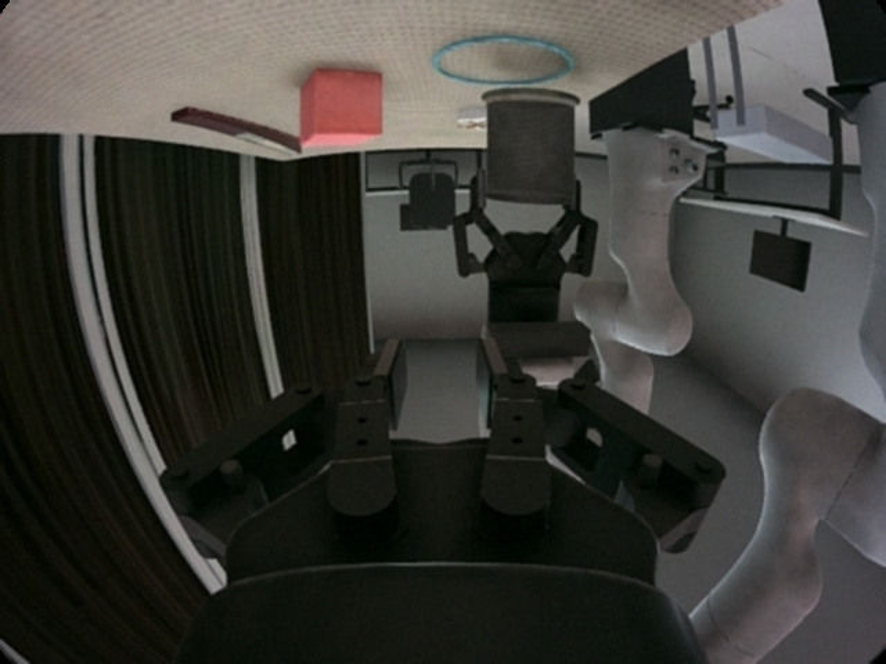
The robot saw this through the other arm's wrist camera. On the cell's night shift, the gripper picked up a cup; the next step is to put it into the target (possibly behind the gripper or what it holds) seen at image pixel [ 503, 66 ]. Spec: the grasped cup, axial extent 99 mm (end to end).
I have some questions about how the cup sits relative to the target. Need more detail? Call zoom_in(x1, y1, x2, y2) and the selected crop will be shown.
zoom_in(380, 10, 680, 310)
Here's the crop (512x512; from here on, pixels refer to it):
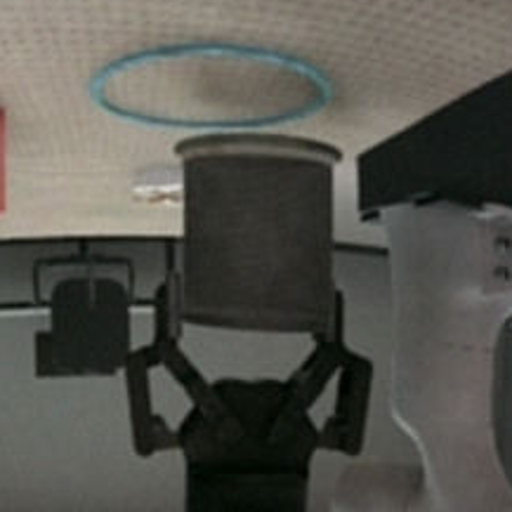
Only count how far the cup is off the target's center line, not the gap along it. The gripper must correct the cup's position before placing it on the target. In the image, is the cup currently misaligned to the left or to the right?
To the right
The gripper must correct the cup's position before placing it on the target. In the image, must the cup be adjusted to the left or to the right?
To the left
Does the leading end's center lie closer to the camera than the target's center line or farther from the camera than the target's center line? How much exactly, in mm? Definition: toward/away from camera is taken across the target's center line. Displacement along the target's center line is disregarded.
Hard to tell from this view: probably between 16.0 mm closer and 1.0 mm farther. I'd look again from closer, or from another side.
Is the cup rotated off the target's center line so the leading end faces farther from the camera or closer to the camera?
closer
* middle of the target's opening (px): [210, 96]
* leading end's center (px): [258, 147]
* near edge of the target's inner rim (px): [204, 53]
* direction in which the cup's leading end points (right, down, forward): [-0.01, -0.89, -0.45]
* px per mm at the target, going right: 1.8
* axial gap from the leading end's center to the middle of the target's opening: 31.8 mm
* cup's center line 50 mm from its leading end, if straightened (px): [260, 234]
